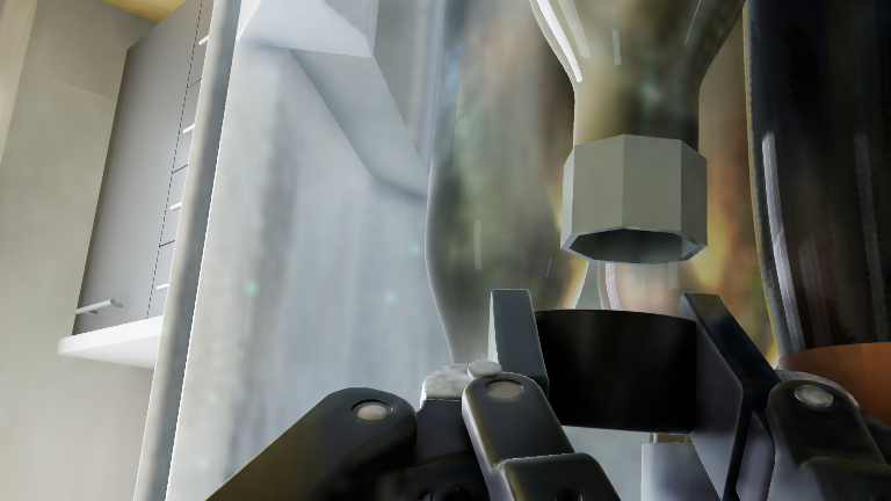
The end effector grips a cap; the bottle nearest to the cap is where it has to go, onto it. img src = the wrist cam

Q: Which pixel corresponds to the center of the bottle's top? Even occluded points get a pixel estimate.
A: (631, 248)
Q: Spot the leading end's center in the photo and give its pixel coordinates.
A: (611, 318)
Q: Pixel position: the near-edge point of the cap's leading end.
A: (610, 309)
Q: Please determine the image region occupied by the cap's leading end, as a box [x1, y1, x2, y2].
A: [528, 308, 699, 326]
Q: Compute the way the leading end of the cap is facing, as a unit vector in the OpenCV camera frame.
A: [0.07, -0.98, 0.16]
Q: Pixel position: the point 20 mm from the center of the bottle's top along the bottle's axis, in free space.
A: (629, 359)
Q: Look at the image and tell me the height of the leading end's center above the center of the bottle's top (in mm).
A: 11 mm
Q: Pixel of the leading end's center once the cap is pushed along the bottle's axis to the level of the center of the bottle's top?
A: (612, 258)
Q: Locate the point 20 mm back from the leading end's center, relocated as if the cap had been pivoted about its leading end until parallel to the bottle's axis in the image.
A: (609, 428)
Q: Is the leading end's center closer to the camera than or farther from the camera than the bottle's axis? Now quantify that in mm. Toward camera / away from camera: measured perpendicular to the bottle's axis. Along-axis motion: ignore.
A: Farther, 8 mm
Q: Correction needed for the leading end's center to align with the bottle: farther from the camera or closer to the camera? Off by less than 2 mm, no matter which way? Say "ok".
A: Closer
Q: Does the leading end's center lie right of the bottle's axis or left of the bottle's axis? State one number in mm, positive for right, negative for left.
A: -3
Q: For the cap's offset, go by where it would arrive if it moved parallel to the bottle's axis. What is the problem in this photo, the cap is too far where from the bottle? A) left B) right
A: A
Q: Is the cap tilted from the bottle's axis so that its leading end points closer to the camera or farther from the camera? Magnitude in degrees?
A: Closer, 5°
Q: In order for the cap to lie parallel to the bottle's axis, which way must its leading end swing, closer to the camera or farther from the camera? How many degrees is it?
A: Farther, 5°
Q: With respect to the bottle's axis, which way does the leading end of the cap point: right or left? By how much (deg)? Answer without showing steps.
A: Right, 1°
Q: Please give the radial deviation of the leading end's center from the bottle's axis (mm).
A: 8 mm
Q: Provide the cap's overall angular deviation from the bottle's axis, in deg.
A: 6°
